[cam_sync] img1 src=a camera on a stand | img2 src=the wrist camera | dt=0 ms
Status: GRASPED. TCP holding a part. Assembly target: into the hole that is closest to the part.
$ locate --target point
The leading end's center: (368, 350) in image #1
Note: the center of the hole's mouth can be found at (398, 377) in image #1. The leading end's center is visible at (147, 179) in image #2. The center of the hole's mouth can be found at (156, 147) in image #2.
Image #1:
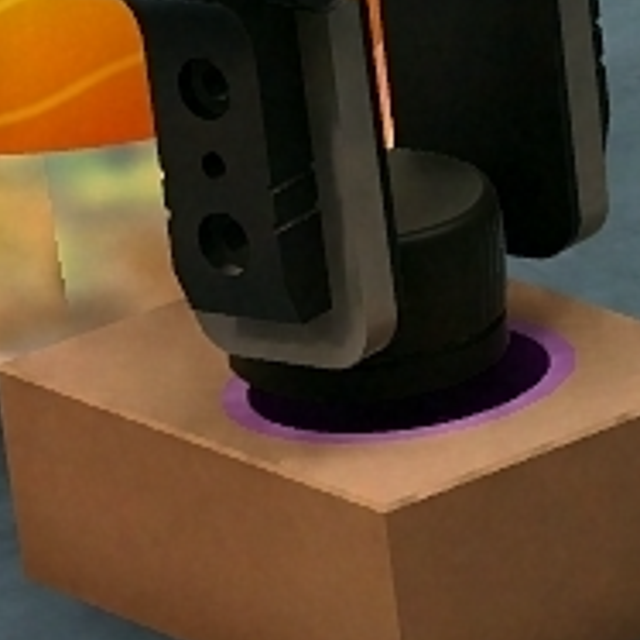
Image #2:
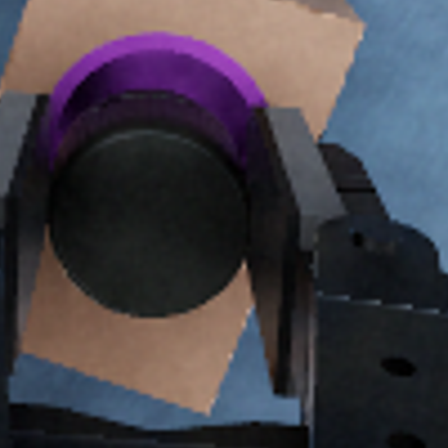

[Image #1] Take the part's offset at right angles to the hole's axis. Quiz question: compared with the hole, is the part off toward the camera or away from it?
Away from it
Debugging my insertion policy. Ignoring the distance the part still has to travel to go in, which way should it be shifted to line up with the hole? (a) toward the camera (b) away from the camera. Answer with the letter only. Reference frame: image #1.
a
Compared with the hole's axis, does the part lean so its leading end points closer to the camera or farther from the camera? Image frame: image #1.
farther
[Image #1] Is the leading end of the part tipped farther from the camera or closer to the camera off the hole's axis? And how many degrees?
farther, 2°
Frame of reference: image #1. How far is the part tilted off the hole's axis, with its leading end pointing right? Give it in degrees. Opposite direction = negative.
-3
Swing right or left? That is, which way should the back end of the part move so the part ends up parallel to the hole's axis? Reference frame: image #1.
left
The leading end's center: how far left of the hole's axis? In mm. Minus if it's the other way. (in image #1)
2.7
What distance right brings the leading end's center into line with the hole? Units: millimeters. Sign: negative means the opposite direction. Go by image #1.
2.7
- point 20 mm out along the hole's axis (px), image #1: (374, 192)
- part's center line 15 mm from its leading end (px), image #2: (150, 218)
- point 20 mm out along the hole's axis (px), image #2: (160, 205)
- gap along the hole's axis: 1.9 mm
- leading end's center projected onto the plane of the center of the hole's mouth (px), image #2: (146, 174)
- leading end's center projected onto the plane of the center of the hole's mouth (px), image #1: (370, 368)
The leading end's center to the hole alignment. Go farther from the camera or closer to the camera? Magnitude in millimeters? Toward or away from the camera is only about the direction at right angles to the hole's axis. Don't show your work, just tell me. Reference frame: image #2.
closer, 4.3 mm
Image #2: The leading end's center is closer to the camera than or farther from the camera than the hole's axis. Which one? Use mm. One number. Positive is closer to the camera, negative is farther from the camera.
-4.3
